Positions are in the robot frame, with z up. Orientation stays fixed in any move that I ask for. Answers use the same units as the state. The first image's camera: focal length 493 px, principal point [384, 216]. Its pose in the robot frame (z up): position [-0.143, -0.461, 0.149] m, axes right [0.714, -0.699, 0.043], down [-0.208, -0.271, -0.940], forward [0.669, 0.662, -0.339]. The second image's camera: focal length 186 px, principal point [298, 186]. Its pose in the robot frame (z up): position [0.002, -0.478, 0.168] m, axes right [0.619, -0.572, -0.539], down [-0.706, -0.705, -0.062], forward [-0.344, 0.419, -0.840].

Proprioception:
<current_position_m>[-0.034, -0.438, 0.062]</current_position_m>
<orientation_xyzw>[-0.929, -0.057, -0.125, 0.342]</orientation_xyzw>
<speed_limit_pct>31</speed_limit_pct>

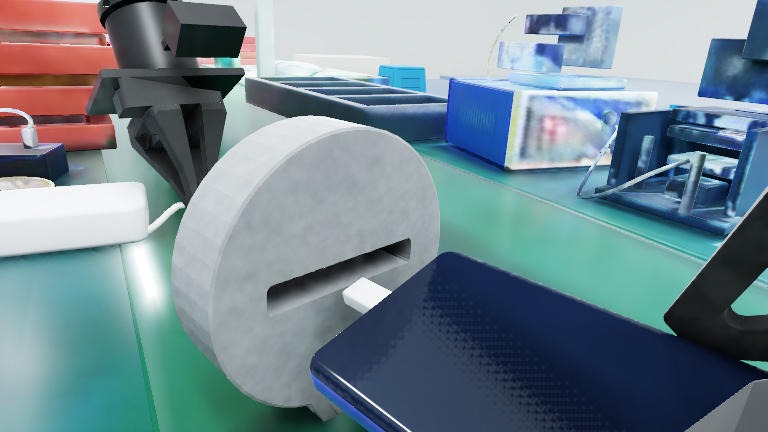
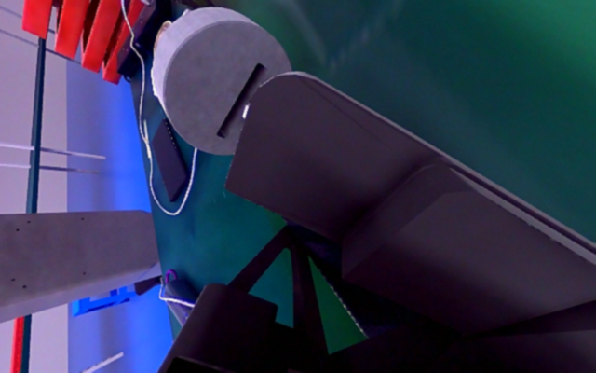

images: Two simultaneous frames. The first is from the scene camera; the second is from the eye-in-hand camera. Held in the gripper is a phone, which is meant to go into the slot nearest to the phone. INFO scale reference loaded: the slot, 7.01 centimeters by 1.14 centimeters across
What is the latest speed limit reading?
31%
